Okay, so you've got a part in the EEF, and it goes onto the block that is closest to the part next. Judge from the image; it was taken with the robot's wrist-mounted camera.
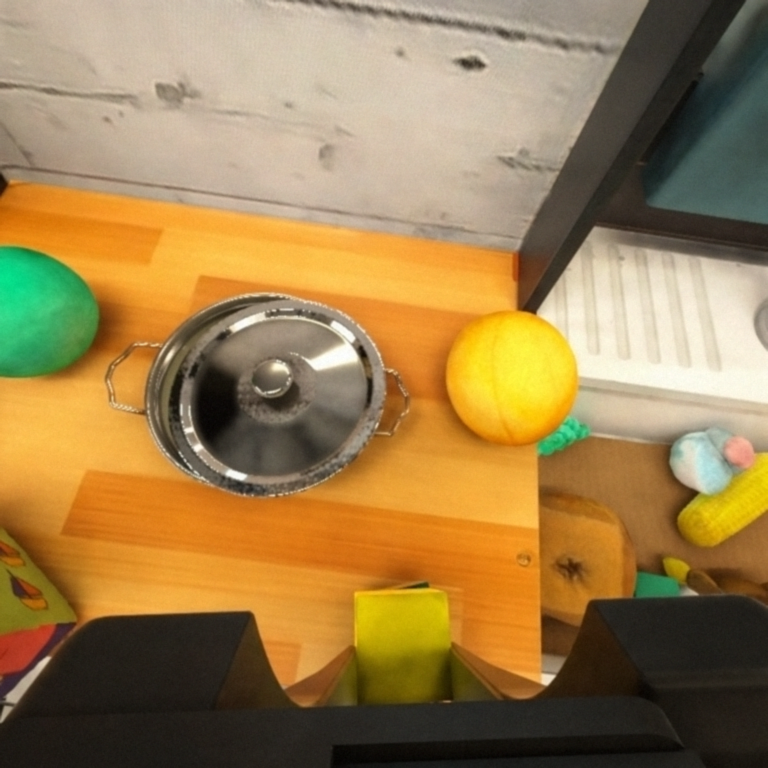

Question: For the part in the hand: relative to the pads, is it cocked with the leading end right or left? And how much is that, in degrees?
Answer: left, 5 degrees

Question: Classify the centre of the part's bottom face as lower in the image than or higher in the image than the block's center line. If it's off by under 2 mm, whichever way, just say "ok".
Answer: ok

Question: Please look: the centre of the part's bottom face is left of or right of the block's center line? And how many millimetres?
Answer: left, 3 mm

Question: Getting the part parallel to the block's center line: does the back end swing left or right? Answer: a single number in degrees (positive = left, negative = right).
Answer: 1

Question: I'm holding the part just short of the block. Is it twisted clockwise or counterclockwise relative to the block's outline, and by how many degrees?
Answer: Clockwise, 9 degrees.

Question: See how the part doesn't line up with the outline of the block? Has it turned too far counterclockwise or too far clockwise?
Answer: clockwise
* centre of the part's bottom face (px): [395, 634]
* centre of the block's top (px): [401, 630]
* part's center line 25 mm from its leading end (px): [403, 645]
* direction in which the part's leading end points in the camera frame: [-0.08, 0.39, 0.92]
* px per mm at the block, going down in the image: 3.0
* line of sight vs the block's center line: 9 degrees
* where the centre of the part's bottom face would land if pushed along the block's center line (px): [393, 632]
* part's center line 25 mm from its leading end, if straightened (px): [402, 644]
